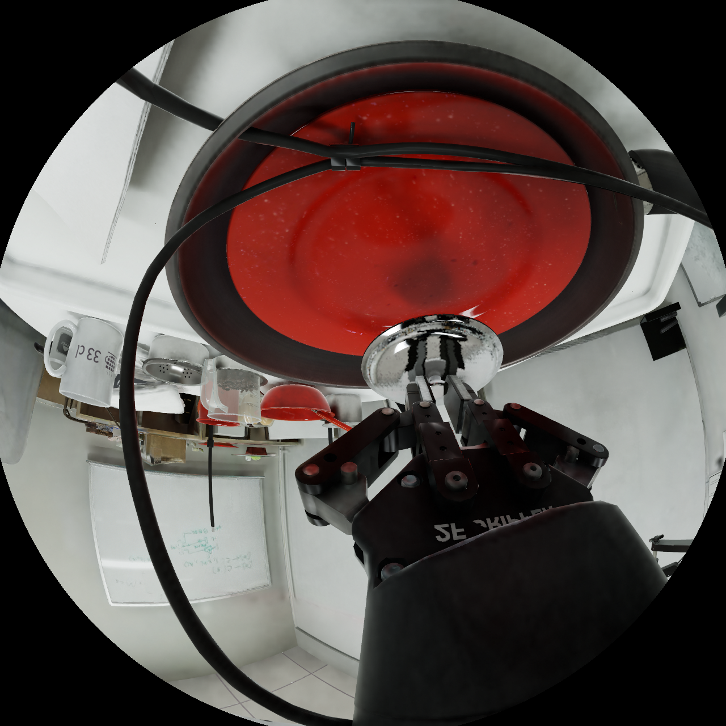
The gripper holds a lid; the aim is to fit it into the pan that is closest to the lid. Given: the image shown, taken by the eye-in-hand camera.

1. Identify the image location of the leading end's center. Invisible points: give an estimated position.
[433, 368]

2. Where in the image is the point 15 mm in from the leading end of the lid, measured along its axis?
[436, 387]

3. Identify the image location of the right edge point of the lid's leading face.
[502, 357]

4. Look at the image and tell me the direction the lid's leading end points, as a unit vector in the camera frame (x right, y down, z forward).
[0.05, -0.78, 0.62]

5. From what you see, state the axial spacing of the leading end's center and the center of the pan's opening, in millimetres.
24.7 mm

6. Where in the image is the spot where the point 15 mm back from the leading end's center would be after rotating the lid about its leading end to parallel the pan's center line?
[436, 390]

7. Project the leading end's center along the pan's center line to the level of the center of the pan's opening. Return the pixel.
[428, 335]

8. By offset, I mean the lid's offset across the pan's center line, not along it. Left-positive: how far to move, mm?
2.2 mm

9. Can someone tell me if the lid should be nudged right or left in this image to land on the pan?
It should be nudged left.

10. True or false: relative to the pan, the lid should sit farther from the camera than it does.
False

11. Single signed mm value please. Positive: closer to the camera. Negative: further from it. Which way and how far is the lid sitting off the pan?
-11.6

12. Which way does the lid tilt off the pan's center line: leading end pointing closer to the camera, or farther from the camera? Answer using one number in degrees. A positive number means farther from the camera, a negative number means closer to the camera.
19

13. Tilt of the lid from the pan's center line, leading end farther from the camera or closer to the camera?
Farther
